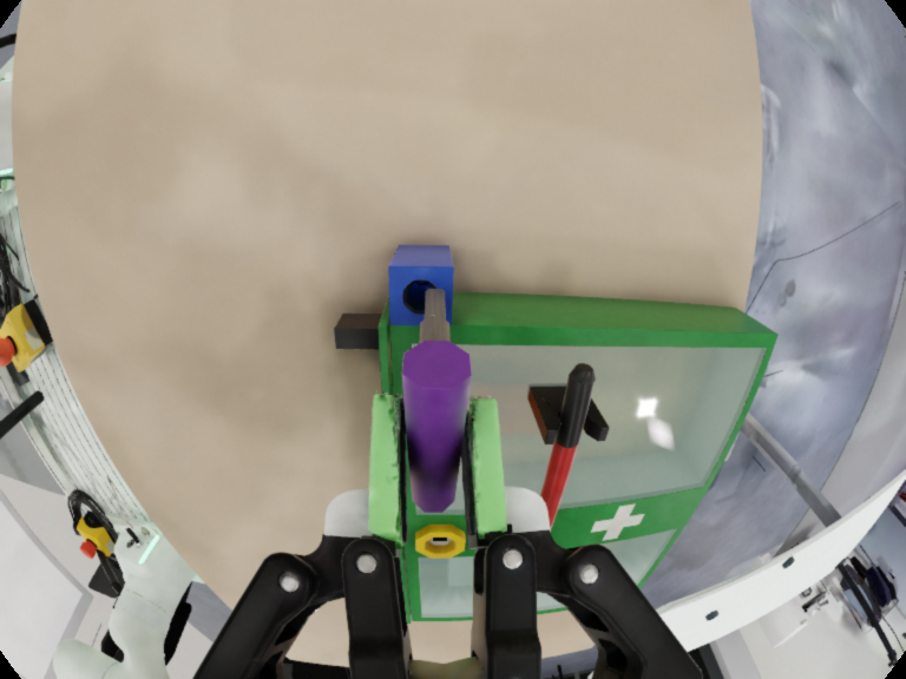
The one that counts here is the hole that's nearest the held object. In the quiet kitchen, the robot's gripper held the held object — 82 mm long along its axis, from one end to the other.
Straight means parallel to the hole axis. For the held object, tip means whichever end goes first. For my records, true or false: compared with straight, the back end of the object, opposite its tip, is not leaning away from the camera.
False
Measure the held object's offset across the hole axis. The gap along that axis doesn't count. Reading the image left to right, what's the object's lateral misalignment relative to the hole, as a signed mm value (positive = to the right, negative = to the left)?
+6.1 mm
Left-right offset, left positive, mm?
-6.1 mm
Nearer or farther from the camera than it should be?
nearer
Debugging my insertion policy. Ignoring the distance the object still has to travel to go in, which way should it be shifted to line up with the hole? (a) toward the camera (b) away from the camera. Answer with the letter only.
b
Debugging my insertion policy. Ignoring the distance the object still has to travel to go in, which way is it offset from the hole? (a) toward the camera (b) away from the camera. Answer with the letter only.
a
